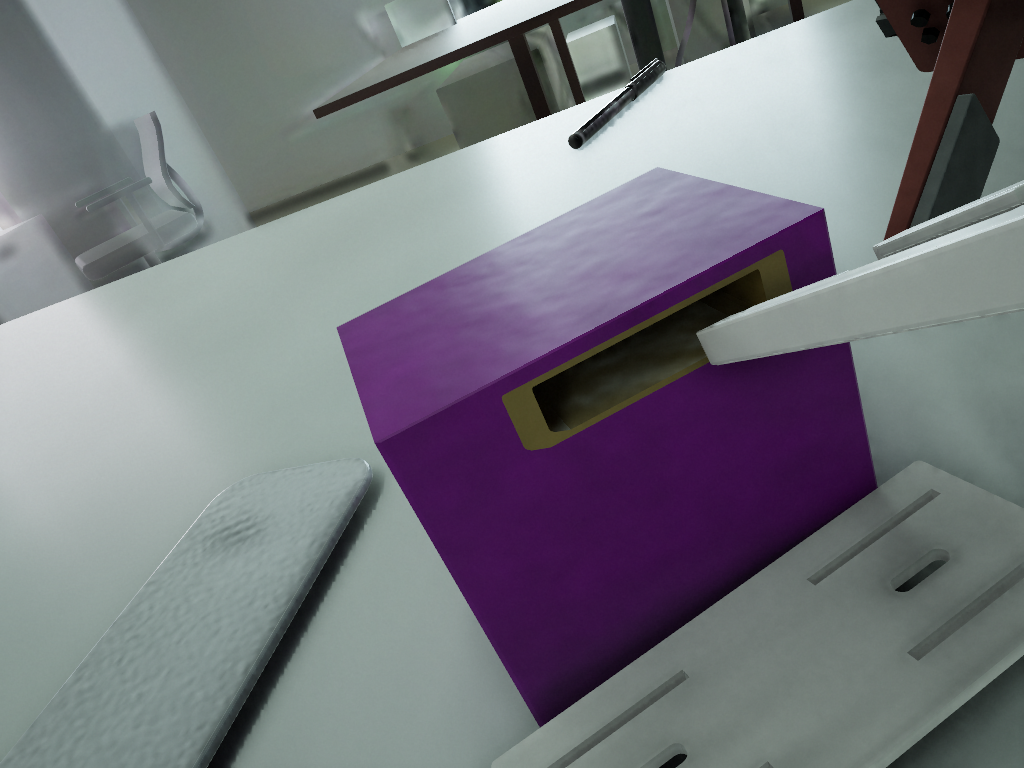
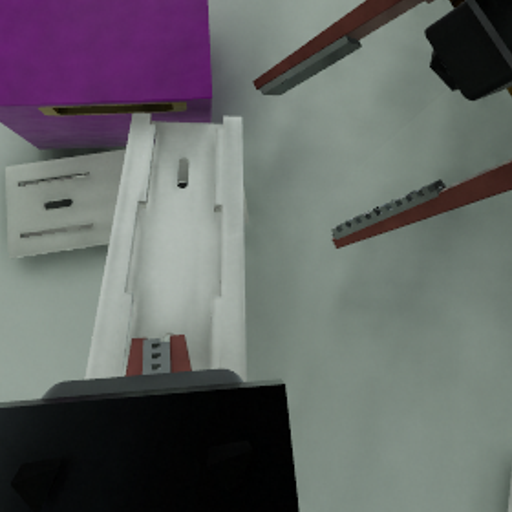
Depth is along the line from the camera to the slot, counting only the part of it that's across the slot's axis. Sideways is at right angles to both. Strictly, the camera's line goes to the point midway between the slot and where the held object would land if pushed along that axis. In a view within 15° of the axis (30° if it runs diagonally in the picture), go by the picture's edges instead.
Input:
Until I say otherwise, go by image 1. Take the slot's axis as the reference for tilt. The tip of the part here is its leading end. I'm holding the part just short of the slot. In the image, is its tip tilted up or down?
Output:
Down
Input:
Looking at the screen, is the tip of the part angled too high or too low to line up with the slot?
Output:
Too low
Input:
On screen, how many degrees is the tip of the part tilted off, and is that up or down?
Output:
14°, down
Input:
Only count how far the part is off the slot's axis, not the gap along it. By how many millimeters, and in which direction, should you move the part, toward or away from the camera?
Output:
18.2 mm toward the camera
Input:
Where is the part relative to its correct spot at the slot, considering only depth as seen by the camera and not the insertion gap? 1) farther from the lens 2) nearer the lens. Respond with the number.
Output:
1
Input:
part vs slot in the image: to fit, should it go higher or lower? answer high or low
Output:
low
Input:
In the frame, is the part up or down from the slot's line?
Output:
It's up from the line in the frame.
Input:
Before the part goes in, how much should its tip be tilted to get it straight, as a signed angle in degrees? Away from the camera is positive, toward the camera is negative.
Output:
-25°
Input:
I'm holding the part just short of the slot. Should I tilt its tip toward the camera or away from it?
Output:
Toward the camera.
